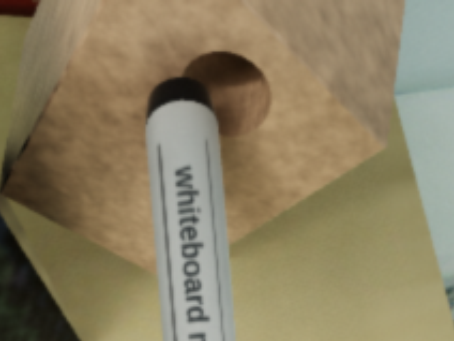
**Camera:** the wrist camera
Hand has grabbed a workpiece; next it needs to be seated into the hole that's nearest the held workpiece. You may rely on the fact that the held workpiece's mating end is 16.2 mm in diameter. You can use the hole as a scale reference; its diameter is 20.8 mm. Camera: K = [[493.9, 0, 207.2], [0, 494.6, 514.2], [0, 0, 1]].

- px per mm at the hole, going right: 4.5

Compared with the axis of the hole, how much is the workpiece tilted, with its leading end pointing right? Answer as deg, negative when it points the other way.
-13
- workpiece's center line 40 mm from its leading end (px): (194, 281)
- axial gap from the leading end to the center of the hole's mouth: 3 mm
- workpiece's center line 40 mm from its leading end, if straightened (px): (153, 274)
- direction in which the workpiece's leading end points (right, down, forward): [-0.08, -1.00, 0.00]
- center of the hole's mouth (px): (225, 97)
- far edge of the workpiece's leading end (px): (176, 127)
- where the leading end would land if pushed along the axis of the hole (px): (181, 88)
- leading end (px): (179, 101)

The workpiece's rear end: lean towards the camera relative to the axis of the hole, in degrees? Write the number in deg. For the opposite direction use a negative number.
-1
